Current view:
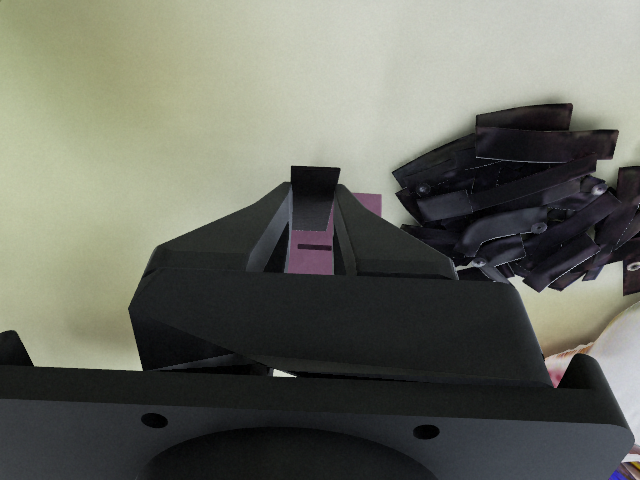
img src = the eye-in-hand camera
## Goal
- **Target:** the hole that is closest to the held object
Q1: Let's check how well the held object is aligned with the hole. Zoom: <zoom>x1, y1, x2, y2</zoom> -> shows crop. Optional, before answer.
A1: <zoom>260, 170, 370, 280</zoom>
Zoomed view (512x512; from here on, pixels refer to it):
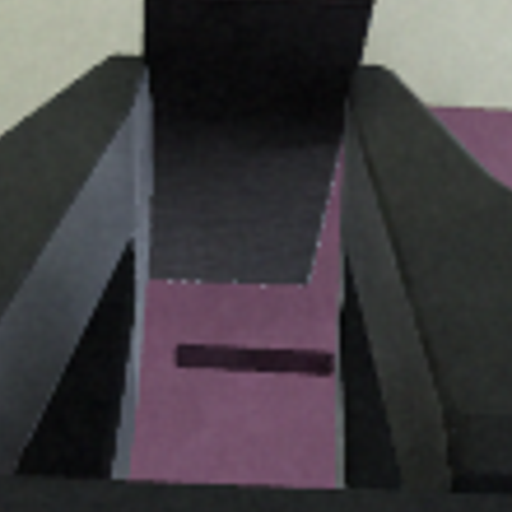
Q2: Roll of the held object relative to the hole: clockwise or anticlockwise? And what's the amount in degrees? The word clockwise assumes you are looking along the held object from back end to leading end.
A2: Anticlockwise, 1 deg
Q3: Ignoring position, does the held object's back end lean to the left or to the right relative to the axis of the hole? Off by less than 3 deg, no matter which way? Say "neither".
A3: neither
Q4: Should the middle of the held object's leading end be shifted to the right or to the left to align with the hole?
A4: Right
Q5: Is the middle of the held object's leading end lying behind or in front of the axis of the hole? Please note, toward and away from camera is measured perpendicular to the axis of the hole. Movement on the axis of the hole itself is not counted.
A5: In front
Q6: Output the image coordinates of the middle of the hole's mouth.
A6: (254,359)
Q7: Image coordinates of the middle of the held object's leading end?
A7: (224,276)
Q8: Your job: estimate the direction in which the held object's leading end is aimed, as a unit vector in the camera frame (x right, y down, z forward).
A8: [-0.06, 0.30, 0.95]
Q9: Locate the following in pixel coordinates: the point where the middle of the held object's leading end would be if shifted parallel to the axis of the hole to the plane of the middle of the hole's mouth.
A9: (217,373)
